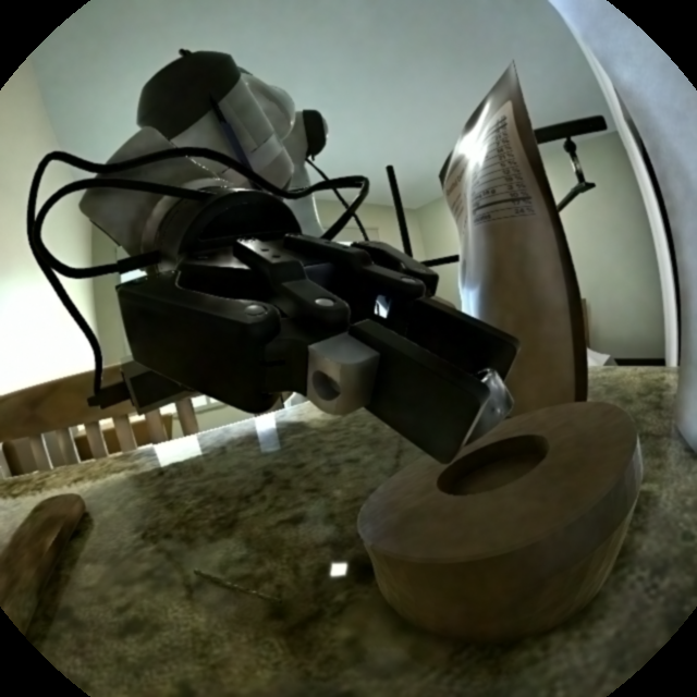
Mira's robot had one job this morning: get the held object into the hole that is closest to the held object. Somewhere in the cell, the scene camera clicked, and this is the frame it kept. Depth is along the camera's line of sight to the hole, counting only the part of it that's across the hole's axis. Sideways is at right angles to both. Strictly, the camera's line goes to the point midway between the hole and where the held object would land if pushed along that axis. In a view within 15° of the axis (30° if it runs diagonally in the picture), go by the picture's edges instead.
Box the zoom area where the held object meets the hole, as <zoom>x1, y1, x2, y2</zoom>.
<zoom>400, 340, 620, 560</zoom>
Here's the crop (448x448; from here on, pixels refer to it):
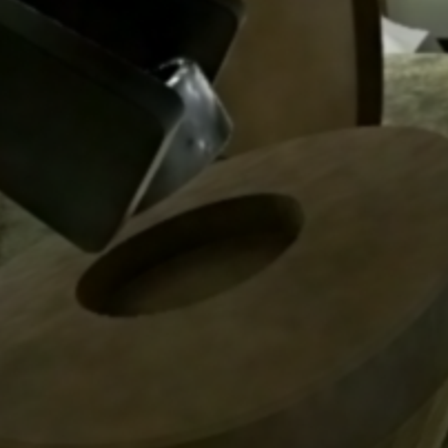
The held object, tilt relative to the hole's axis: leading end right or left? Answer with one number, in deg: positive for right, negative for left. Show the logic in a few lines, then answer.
Leading end at (146, 174)
10 mm back along its center line: (111, 116)
If it were straight, that would be at (122, 110)
The difference has a component of 11.9 px left
At about 7.09 px/mm, that's 11.9 / 7.09 = 1.7 mm
Its rear end leans asin(1.7 / 10) = 10° that way, so its leading end points right
Answer: 10
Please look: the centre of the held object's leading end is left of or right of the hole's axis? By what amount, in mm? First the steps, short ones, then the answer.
Leading end at (146, 174), hole at (188, 249)
Gap along the axis ≈ 10.9 mm
Pushed straight in, it lands at (170, 241)
Its miss has a component of 15.3 px left
Scale that way ≈ 7.11 px/mm
Offset = 15.3 / 7.11 = 2.2 mm
Answer: 2.2 mm left
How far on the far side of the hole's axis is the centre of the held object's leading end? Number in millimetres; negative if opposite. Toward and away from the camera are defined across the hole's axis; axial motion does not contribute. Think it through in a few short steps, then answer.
Leading end at (146, 174), hole at (188, 249)
Gap along the axis ≈ 10.9 mm
Pushed straight in, it lands at (170, 241)
Its miss has a component of 14.1 px away from the camera
Scale that way ≈ 2.46 px/mm
Offset = 14.1 / 2.46 = 5.7 mm
Answer: 5.7
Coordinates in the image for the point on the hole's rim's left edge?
(75, 290)
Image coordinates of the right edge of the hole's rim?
(299, 201)
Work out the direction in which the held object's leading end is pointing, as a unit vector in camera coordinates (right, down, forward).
[0.52, 0.84, -0.15]
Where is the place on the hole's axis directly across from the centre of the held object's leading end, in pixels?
(164, 178)
